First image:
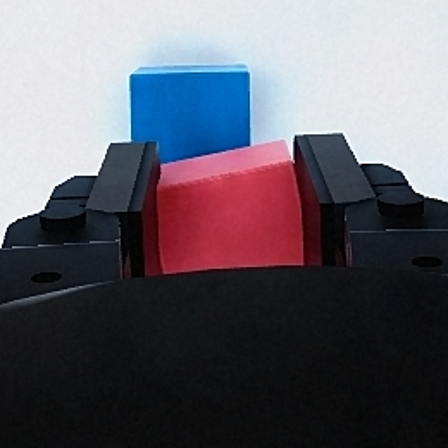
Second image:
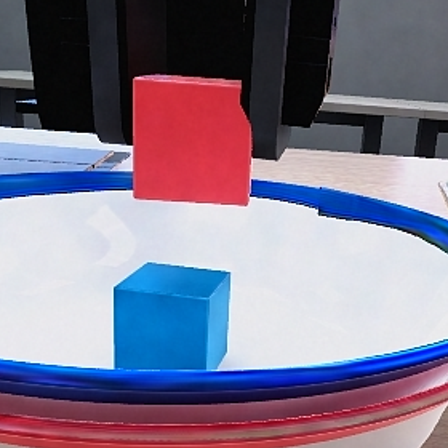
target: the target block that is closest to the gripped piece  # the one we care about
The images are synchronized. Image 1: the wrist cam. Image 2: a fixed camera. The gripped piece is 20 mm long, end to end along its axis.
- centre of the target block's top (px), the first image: [190, 132]
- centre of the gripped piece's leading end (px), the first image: [232, 215]
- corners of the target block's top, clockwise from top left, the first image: [128, 73], [249, 70], [252, 191], [131, 194]
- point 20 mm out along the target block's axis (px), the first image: [186, 148]
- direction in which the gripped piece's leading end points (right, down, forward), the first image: [0.01, -0.06, 1.00]
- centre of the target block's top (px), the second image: [175, 278]
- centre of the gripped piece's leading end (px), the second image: [196, 192]
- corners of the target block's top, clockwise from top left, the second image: [111, 286], [146, 260], [232, 270], [209, 298]
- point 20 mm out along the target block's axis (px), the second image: [177, 185]
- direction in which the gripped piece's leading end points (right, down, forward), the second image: [-0.07, 0.94, 0.34]
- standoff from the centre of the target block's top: 21.0 mm
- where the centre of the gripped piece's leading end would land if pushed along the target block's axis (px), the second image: [192, 296]
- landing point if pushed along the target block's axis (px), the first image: [232, 192]

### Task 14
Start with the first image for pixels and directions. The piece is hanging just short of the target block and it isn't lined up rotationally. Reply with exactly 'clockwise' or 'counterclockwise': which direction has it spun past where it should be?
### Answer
counterclockwise

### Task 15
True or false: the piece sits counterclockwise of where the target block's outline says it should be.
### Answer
True.

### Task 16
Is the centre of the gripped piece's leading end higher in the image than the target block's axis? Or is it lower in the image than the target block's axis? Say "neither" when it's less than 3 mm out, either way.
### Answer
lower

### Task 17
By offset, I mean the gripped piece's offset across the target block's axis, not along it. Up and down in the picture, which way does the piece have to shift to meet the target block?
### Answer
Up

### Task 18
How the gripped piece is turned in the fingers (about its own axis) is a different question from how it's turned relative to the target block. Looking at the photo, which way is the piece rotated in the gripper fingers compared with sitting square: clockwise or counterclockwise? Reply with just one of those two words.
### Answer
counterclockwise

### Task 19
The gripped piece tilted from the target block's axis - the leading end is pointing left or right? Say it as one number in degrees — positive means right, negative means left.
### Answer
0

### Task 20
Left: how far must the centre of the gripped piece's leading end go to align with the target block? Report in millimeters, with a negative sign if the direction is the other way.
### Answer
7.0

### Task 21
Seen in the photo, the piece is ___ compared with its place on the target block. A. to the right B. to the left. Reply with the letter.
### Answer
A

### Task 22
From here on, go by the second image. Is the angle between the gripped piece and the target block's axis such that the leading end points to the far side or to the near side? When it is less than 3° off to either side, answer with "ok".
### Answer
ok
